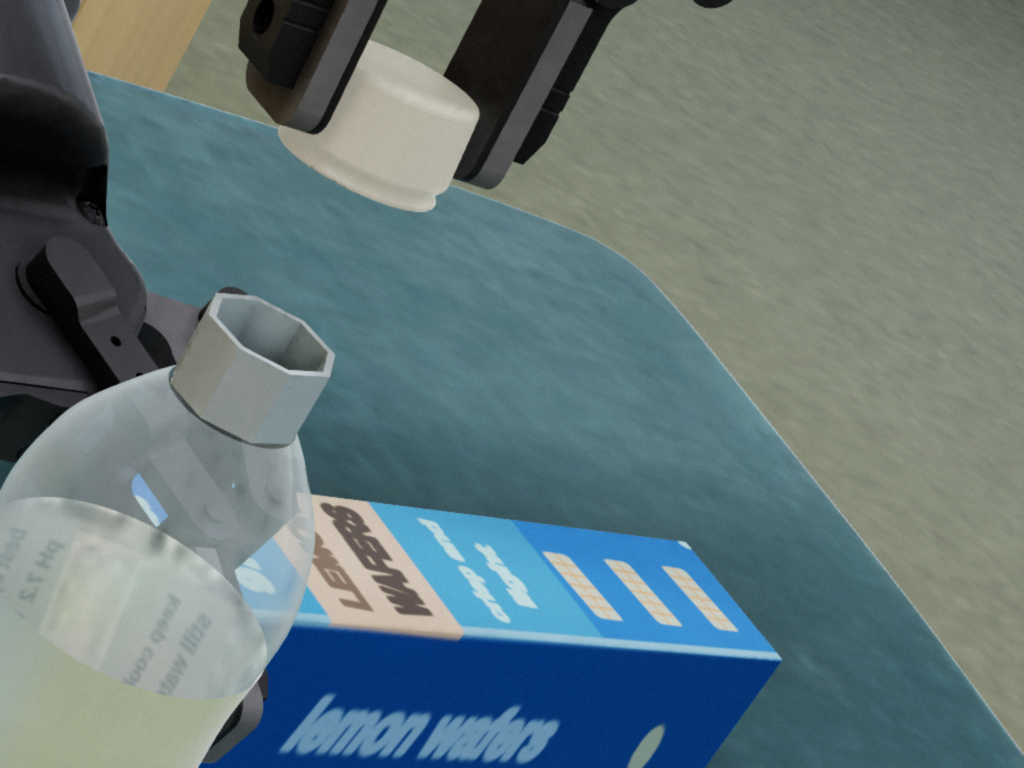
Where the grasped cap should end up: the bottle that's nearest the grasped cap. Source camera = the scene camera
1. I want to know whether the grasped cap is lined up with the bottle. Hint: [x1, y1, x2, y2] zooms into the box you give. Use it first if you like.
[70, 0, 510, 440]
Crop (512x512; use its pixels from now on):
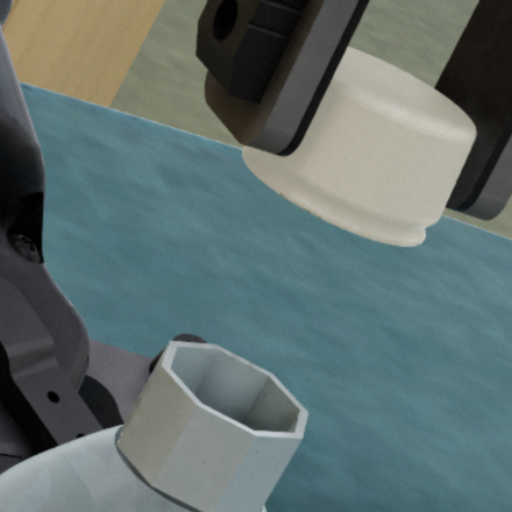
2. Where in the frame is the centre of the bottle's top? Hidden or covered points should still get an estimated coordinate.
(236, 389)
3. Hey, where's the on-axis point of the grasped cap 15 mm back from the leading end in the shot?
(376, 108)
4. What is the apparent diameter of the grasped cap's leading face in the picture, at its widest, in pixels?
203 px
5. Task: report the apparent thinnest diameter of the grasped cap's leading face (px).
50 px
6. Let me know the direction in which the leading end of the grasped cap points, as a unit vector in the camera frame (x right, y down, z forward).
[-0.45, 0.85, 0.29]
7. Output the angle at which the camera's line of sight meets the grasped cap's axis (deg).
76°
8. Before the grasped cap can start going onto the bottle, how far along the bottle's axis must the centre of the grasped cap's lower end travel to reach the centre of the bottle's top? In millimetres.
33.8 mm
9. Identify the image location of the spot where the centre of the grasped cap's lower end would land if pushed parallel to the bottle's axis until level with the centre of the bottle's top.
(229, 379)
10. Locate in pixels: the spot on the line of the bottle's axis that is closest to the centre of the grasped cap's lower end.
(339, 206)
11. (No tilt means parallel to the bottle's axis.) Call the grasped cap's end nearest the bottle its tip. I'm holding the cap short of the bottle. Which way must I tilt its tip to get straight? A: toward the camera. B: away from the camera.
B
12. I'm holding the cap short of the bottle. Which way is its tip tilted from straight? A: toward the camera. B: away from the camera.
A
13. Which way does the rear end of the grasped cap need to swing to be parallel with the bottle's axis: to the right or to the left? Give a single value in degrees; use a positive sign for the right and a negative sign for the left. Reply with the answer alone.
+3
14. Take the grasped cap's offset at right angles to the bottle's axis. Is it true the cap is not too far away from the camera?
No
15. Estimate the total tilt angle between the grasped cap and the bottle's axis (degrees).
6°
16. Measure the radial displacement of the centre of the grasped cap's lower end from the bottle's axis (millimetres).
2.6 mm
